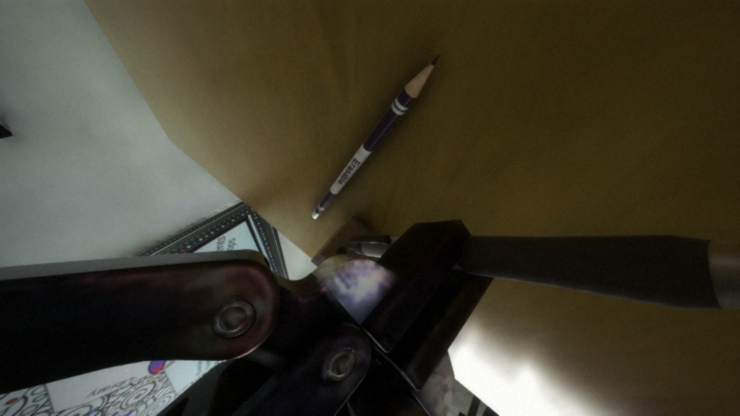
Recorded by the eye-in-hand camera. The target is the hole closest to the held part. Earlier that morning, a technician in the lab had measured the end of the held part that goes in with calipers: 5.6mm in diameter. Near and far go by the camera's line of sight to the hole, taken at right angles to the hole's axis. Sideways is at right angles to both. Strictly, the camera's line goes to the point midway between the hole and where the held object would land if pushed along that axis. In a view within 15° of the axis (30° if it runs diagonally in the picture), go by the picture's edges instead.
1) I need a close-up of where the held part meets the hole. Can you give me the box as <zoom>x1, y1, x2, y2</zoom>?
<zoom>290, 200, 390, 300</zoom>
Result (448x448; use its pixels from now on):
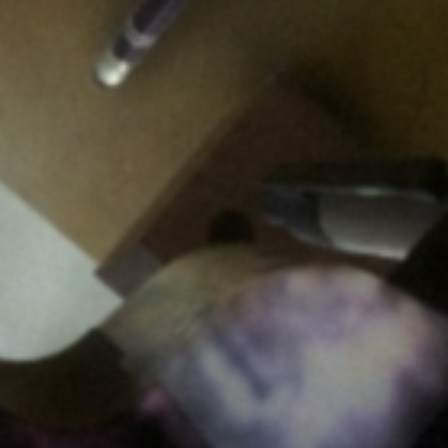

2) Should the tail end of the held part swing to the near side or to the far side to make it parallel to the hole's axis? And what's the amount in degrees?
far side, 7.5°

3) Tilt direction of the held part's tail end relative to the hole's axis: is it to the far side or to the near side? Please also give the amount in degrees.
near side, 7.5°

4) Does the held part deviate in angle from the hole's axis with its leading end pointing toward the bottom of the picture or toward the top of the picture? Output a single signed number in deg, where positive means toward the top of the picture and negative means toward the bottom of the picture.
12.5

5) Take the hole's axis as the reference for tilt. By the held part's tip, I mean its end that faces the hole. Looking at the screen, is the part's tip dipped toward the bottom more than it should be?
No

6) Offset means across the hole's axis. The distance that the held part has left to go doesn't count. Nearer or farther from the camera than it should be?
nearer

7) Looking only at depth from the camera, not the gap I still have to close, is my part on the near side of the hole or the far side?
It's on the near side.
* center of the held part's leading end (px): (275, 202)
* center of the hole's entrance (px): (231, 234)
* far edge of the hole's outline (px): (251, 223)
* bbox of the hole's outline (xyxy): [207, 210, 254, 260]
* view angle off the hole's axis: 23.7°
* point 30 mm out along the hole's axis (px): (305, 192)
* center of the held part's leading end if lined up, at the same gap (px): (316, 186)
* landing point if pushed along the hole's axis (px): (195, 249)
